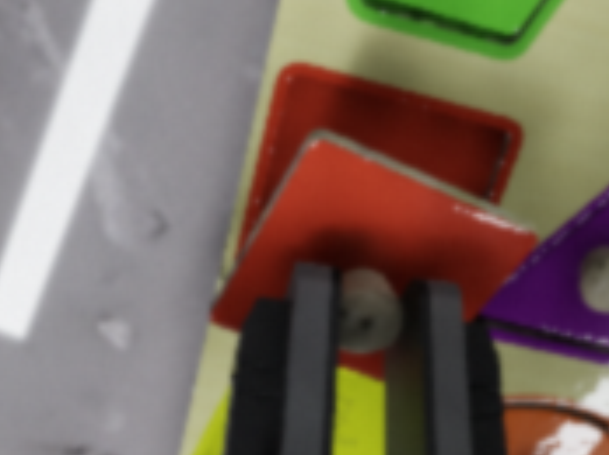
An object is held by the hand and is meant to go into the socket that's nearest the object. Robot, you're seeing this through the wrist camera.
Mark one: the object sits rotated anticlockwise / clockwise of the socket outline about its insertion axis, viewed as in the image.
clockwise

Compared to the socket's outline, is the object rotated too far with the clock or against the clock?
with

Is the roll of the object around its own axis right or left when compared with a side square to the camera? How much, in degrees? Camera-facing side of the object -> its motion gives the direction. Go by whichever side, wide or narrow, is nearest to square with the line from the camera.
34 degrees right

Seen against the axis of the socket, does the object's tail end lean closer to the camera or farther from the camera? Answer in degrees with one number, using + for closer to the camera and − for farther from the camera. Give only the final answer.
-13

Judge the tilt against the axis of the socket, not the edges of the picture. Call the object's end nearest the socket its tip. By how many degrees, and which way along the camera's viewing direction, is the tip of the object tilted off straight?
13° toward the camera

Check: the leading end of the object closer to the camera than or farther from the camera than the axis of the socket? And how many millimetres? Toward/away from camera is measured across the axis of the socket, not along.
0 mm

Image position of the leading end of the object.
(368, 268)

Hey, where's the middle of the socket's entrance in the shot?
(373, 207)

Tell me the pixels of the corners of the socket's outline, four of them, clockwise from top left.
(290, 70), (515, 131), (442, 322), (240, 278)

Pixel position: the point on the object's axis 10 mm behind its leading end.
(372, 308)

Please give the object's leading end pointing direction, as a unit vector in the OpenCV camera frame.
[-0.06, -0.65, 0.76]

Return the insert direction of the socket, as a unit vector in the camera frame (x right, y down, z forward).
[-0.05, -0.47, 0.88]

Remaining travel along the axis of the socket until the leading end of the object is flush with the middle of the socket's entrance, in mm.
26 mm

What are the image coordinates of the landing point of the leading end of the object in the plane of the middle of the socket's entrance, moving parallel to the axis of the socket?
(360, 207)

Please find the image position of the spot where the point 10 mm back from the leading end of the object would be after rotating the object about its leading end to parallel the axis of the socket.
(371, 297)
